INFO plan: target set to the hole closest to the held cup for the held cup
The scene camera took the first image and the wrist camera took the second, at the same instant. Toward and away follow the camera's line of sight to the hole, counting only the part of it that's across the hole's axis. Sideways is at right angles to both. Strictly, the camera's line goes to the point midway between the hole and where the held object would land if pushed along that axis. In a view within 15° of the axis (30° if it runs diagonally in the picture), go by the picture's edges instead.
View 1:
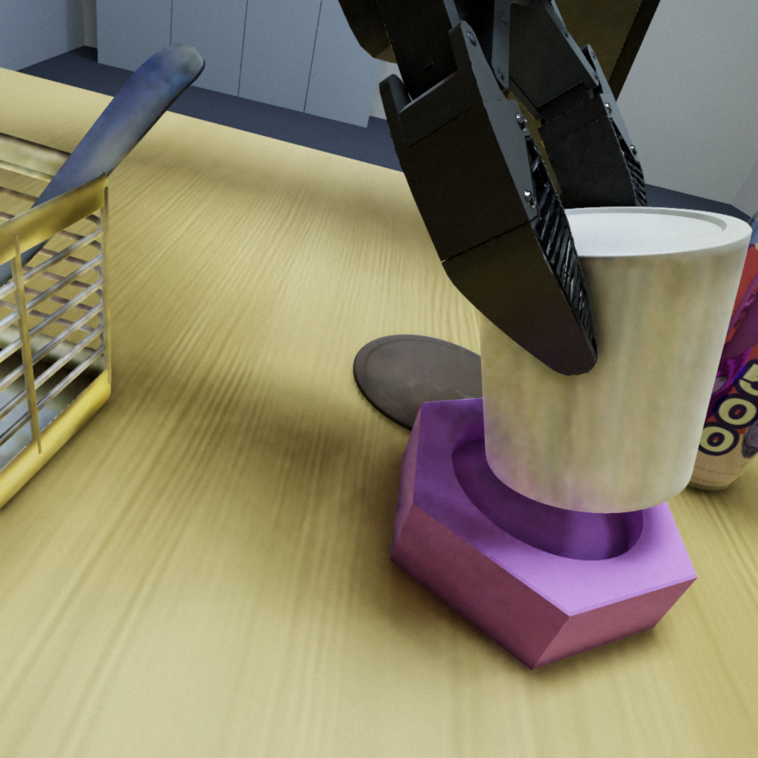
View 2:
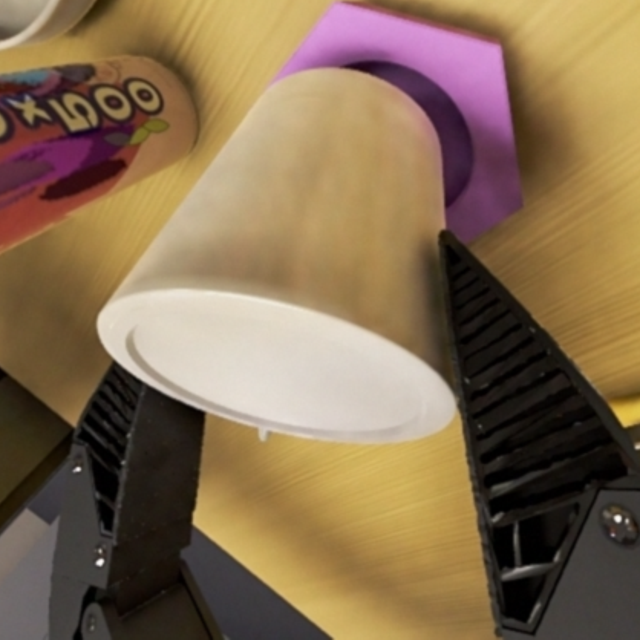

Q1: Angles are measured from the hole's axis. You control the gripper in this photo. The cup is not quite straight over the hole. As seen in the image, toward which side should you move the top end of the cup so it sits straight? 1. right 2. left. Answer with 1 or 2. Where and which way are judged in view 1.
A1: 1
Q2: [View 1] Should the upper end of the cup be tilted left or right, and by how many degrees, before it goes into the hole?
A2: Right, 21.3 degrees
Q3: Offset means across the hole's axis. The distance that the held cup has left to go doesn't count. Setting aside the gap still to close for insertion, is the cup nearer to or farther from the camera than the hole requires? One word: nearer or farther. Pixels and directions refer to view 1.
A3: farther
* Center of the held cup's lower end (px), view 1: (584, 457)
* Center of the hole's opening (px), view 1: (546, 480)
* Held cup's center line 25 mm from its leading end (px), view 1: (587, 401)
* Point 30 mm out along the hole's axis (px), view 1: (577, 424)
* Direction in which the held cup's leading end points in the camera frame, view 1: [0.08, 0.91, 0.40]
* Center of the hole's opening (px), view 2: (376, 157)
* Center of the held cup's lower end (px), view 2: (343, 154)
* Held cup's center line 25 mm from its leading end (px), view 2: (331, 198)
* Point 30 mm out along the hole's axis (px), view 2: (355, 184)
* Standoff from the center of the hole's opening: 13 mm
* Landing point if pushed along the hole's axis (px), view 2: (353, 144)
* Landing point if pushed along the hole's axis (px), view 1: (570, 480)
